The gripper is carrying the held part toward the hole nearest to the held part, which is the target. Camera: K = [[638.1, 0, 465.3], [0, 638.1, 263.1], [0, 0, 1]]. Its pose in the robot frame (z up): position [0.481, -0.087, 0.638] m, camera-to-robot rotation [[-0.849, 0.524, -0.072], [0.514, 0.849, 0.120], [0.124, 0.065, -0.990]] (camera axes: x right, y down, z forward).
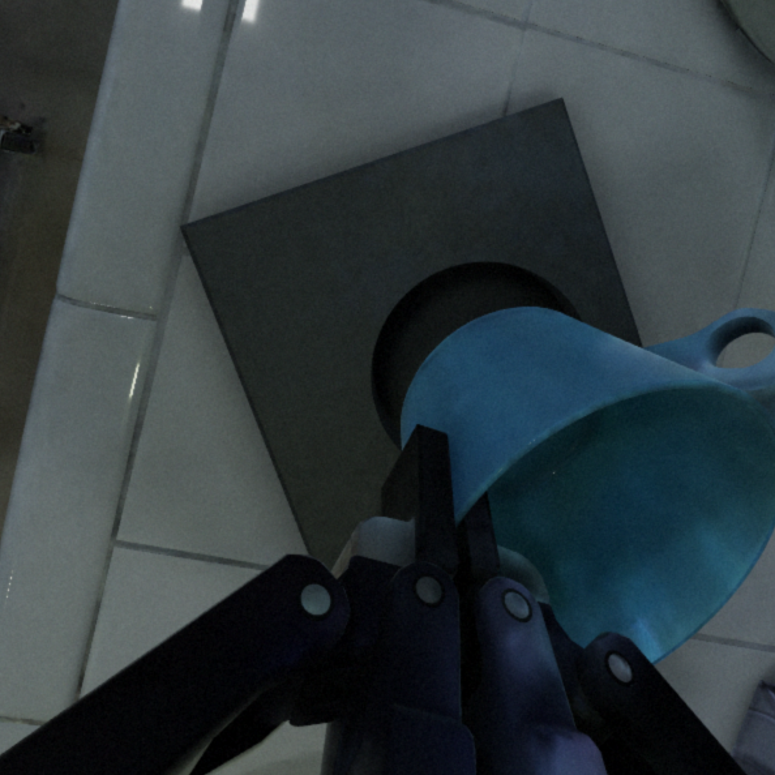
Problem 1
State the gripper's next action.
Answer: Tilt the held part's rear end 15° left and 20° up in the image, pivoting on its leading end. Shift the held part 2.4 mm left and 3.5 mm up in the image. Then guide it straight in.
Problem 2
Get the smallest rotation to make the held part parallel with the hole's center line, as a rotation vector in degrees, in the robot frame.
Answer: [25, 2, 0]
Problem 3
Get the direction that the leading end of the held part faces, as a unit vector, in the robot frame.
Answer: [0.04, -0.43, -0.90]
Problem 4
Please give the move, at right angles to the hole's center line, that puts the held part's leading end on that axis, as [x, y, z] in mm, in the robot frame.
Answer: [0.2, -4.2, 0.0]
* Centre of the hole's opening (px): [484, 373]
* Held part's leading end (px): [501, 399]
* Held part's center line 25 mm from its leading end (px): [538, 450]
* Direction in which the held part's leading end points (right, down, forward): [-0.36, -0.40, 0.84]
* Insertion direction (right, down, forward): [-0.12, -0.06, 0.99]
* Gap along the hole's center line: 19.5 mm
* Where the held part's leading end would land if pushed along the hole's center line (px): [491, 383]
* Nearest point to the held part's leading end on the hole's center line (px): [494, 388]
